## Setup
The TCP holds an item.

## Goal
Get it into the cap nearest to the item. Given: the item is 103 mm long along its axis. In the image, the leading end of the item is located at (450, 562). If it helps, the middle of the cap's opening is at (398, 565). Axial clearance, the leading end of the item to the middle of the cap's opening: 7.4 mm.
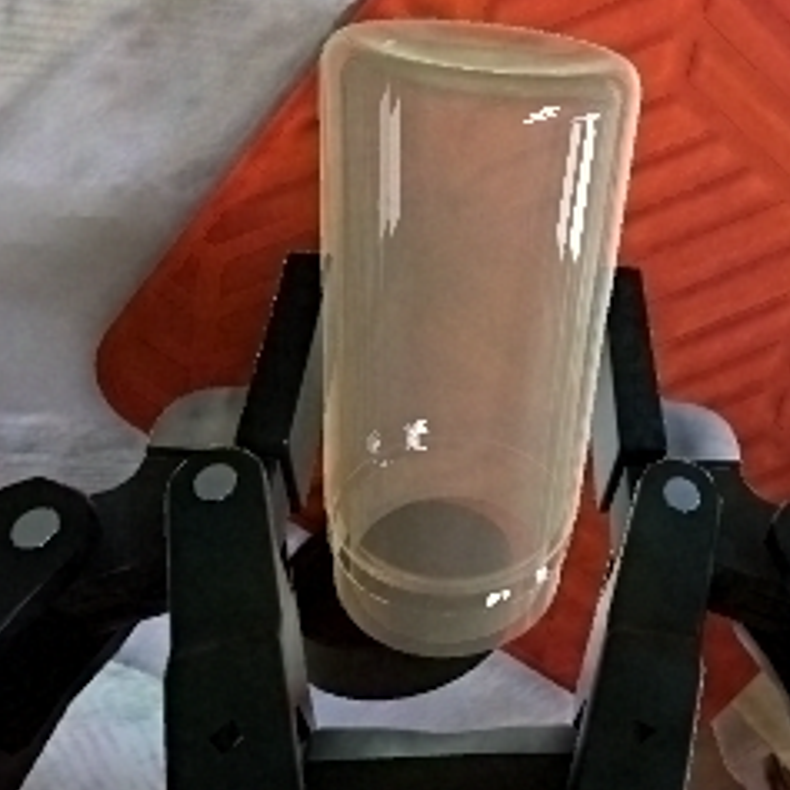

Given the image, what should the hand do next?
Tilt the item's back end 5° to the left and 9° away from the viewer, pivoting on its leading end. Shift the item 10.6 mm to the left and 11.6 mm away from the viewer. Then slide it straight in.
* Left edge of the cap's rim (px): (282, 582)
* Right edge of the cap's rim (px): (506, 548)
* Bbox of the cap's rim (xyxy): [281, 502, 506, 645]
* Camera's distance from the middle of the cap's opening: 18.7 cm
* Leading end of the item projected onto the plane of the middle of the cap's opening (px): (451, 592)
